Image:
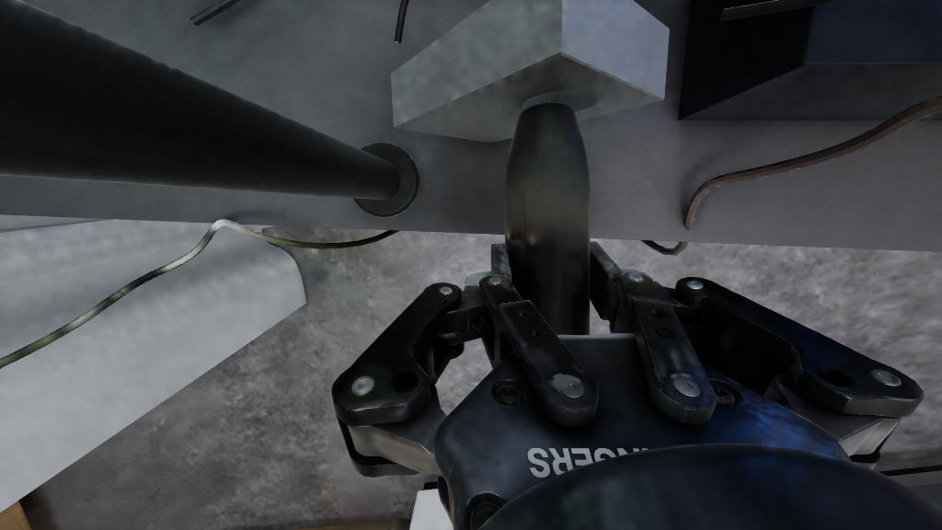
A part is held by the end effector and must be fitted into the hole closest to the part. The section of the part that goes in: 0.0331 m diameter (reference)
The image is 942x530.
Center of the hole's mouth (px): (560, 103)
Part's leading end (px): (545, 111)
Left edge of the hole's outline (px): (522, 106)
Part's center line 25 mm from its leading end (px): (546, 167)
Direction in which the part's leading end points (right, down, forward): [-0.02, -1.00, -0.07]
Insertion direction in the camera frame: [-0.02, -0.99, -0.16]
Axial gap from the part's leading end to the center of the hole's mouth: 3 mm
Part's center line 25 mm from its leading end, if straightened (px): (544, 168)
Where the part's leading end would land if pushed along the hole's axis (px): (546, 104)
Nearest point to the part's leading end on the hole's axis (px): (560, 110)

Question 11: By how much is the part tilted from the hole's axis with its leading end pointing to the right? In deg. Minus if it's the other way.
-1.4

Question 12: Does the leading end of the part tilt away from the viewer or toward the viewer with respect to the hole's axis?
Away

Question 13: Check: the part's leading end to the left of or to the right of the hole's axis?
Left

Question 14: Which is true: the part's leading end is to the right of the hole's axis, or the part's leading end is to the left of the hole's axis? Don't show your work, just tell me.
Left
